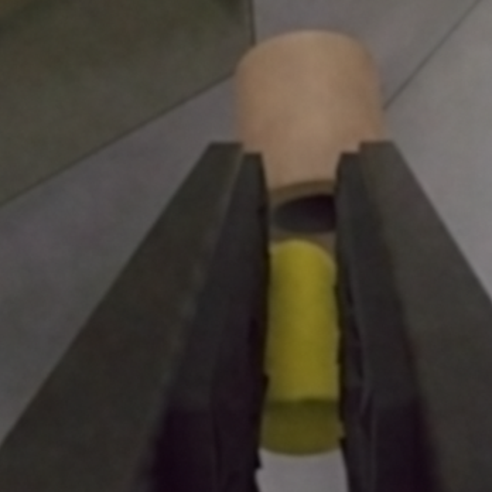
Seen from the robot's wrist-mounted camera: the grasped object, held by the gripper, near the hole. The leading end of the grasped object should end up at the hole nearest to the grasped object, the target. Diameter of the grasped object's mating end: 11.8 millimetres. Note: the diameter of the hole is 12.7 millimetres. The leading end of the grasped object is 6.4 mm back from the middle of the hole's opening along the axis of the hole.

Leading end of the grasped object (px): [293, 252]
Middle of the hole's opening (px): [318, 215]
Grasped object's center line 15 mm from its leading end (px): [301, 352]
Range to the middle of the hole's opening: 9.5 cm
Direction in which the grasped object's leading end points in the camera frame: [-0.07, -0.68, 0.73]
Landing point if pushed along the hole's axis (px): [289, 206]
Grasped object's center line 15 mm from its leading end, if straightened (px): [301, 370]

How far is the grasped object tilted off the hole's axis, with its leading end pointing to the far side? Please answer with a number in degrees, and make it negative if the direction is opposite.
19

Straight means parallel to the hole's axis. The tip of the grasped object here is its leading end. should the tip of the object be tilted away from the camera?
no

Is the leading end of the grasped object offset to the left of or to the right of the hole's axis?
Left

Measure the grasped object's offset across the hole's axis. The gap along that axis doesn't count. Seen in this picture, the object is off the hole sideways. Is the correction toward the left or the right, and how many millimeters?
Toward the right, 4 mm

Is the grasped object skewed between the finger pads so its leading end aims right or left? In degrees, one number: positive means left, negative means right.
4

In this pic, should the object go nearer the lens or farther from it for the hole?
Farther

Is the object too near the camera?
Yes
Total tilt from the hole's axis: 19 deg
